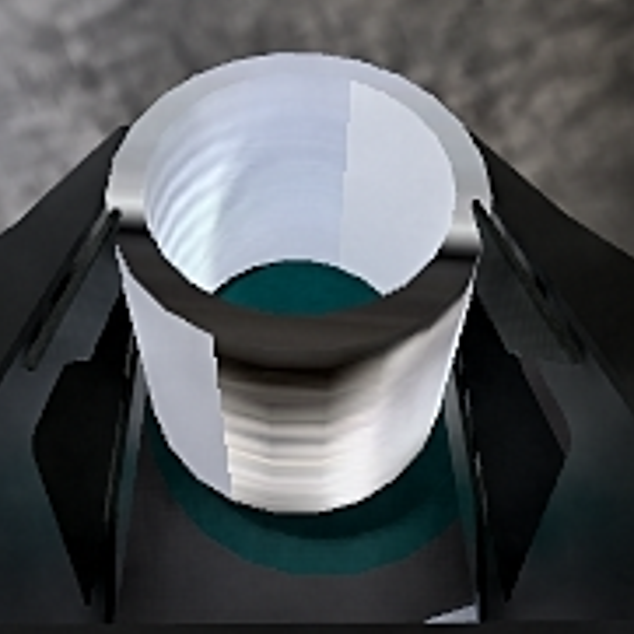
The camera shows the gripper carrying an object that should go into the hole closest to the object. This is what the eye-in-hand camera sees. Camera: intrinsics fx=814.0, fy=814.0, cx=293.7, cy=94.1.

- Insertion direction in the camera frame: [0.05, 0.72, 0.70]
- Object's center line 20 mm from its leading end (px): (297, 284)
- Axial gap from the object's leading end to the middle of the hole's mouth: 6.6 mm
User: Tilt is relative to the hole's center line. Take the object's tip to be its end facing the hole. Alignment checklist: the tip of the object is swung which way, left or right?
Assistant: left
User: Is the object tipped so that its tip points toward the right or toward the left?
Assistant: Its tip points toward the left.
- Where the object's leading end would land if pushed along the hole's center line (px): (298, 379)
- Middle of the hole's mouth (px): (321, 380)
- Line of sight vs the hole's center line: 27 deg
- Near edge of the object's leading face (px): (306, 513)
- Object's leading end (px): (296, 359)
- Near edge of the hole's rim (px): (335, 540)
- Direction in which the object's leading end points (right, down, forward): [-0.01, 0.72, 0.69]
